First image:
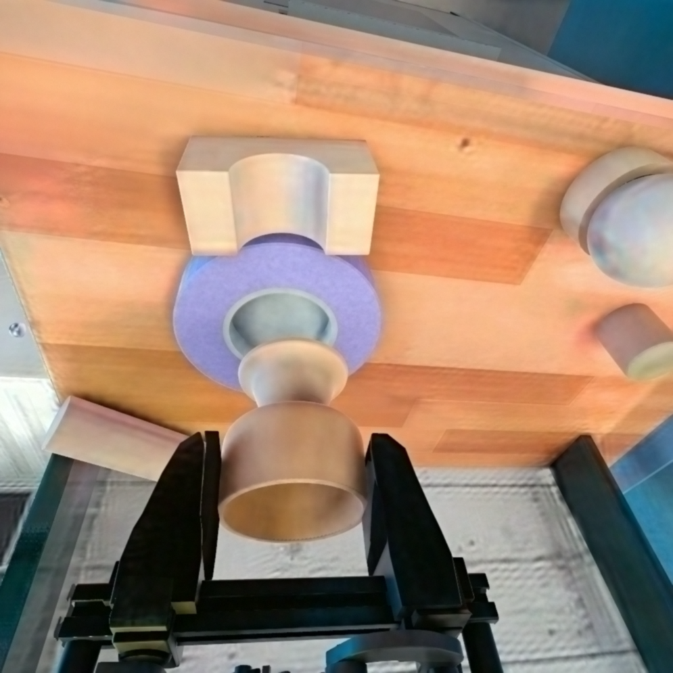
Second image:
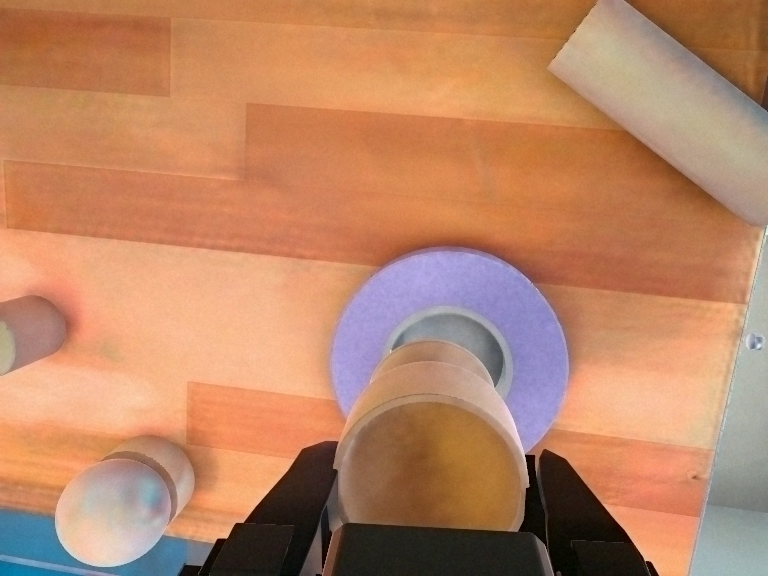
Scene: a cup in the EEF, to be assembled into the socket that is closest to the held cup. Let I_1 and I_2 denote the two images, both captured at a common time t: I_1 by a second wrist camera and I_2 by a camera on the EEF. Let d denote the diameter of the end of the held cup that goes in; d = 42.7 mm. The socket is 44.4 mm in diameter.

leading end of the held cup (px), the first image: (293, 374)
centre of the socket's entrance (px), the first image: (281, 333)
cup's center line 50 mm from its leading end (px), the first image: (294, 497)
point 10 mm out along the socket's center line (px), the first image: (281, 349)
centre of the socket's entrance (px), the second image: (446, 369)
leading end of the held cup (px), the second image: (430, 400)
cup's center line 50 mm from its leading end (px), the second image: (429, 476)
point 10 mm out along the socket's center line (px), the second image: (445, 379)
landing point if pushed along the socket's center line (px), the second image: (433, 374)
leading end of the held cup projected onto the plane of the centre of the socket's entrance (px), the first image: (292, 329)
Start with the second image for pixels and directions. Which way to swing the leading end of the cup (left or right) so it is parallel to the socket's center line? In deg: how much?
right, 1°
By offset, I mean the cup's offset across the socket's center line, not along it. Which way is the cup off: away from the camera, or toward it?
away
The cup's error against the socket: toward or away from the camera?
Away
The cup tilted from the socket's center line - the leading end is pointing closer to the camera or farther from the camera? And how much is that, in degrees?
farther, 1°
